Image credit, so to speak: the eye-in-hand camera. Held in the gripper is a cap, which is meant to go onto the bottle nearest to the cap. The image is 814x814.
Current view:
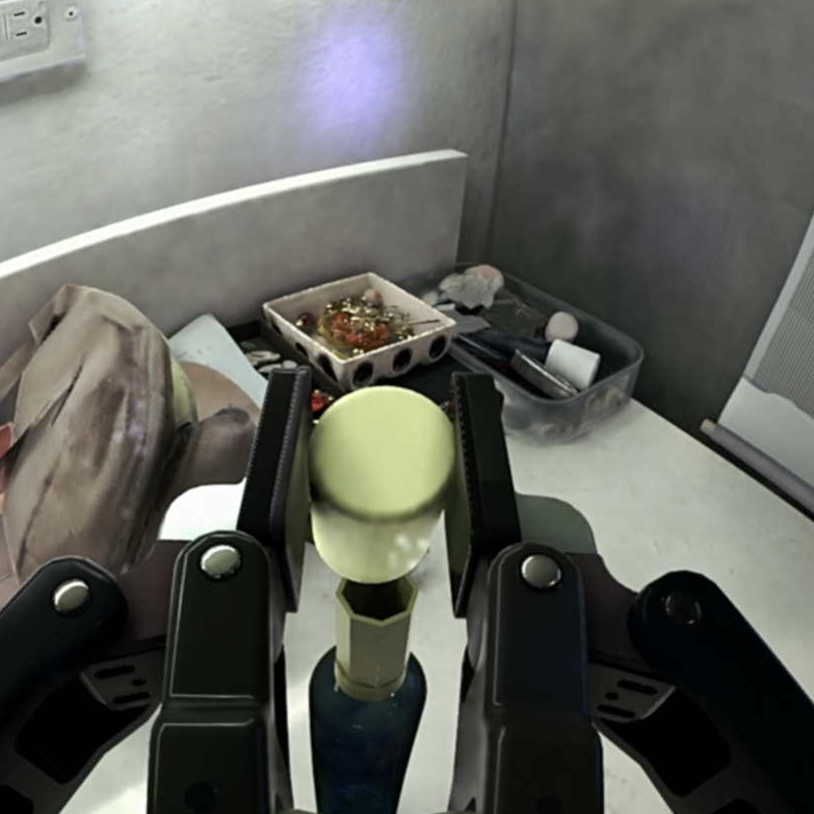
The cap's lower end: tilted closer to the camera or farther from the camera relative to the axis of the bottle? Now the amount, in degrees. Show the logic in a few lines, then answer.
Lower end at (372, 527)
30 mm back along its center line: (378, 464)
If it were straight, that would be at (378, 413)
The difference has a component of 41.2 px closer to the camera
At about 3.73 px/mm, that's 41.2 / 3.73 = 11.0 mm
Its upper end leans asin(11.0 / 30) = 22° that way, so its lower end points farther from the camera
So: 22 degrees farther
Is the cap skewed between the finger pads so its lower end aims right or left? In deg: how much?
1 degree left
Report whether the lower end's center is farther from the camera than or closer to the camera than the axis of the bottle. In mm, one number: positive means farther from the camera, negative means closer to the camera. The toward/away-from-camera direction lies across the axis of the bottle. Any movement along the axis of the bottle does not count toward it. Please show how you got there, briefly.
Lower end at (372, 527), bottle at (378, 591)
Gap along the axis ≈ 28.3 mm
Pushed straight on, it lands at (368, 606)
Its miss has a component of 15.2 px closer to the camera
Scale that way ≈ 3.3 px/mm
Offset = 15.2 / 3.3 = 4.6 mm
So: -4.6
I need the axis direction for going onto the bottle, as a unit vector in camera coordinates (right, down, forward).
[-0.05, 0.73, 0.68]
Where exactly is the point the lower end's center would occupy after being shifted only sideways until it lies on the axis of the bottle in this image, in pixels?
(383, 512)
